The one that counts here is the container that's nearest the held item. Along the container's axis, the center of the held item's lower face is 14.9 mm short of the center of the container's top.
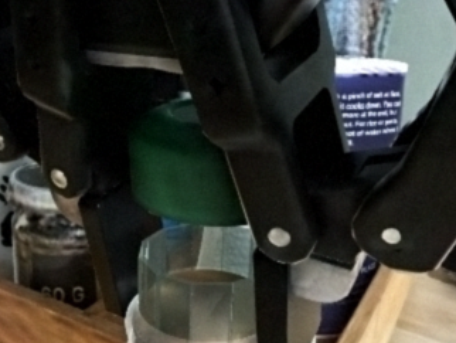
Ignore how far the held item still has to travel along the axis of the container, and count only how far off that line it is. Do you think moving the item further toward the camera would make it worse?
No
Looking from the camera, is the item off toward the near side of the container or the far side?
Far side
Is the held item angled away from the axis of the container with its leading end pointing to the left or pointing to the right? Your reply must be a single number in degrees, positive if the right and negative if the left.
+1
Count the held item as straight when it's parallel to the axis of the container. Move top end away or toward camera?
away
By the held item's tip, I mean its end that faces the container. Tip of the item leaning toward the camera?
No
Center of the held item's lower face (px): [215, 188]
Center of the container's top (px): [210, 249]
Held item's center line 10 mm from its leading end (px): [216, 149]
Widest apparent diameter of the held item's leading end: 166 px
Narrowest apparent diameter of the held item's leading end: 68 px
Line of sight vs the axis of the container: 64°
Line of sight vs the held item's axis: 66°
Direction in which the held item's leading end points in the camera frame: [-0.03, 0.94, 0.33]
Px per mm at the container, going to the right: 4.1
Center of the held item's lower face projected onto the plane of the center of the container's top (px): [213, 245]
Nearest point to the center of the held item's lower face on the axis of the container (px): [212, 191]
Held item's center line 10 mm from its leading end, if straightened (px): [217, 148]
